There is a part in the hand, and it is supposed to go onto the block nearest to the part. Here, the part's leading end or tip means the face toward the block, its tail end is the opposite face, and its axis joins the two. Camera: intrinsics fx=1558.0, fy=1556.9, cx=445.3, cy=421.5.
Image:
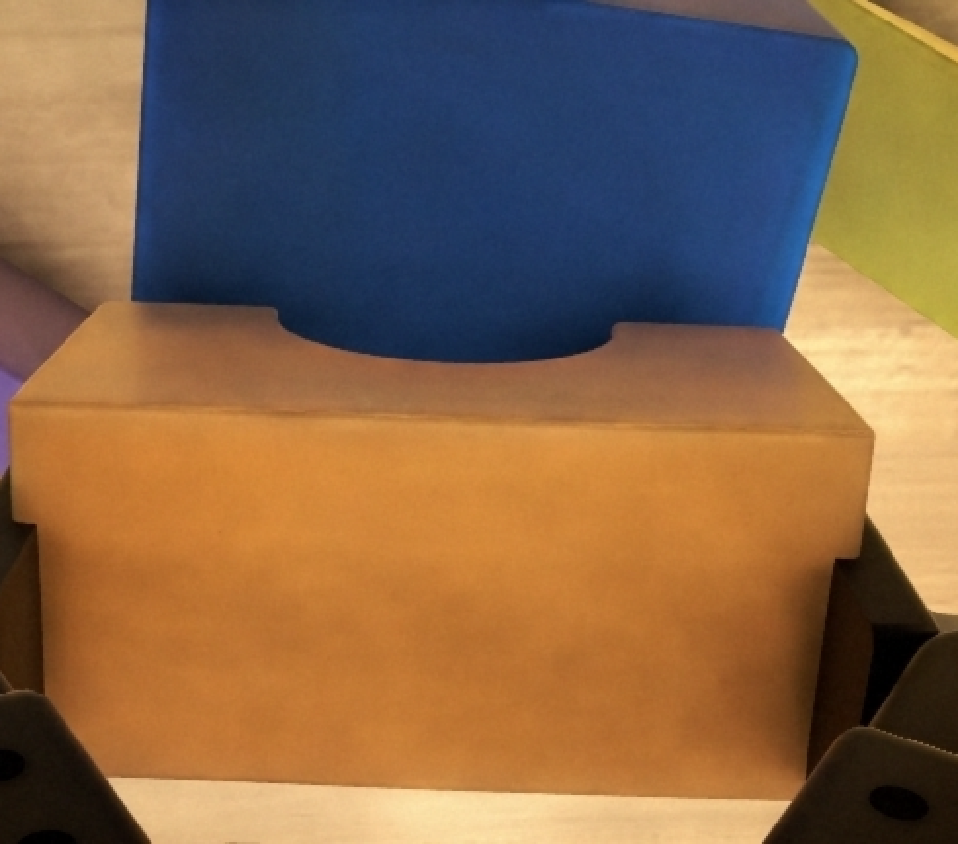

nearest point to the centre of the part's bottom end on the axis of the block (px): (466, 358)
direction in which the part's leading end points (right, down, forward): [-0.01, -0.30, 0.96]
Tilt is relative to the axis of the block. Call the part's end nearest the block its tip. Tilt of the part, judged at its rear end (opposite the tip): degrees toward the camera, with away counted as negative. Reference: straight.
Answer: 12°
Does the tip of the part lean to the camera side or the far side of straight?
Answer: It leans to the far side, by 12°.
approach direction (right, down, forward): [-0.02, -0.48, 0.88]
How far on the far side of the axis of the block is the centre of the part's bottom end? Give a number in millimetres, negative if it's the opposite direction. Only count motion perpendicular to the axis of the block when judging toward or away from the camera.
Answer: 14
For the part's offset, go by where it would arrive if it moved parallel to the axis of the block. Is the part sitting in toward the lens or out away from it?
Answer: out
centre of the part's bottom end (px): (435, 471)
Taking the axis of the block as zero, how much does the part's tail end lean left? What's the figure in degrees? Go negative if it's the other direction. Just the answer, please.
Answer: 0
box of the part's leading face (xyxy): [102, 297, 779, 633]
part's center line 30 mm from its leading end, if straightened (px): (441, 628)
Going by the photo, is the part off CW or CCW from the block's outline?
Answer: It's off 5° CCW.
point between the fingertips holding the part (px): (434, 513)
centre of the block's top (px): (462, 310)
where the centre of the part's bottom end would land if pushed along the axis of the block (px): (433, 419)
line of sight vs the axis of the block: 25 degrees
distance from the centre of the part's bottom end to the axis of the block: 15 mm
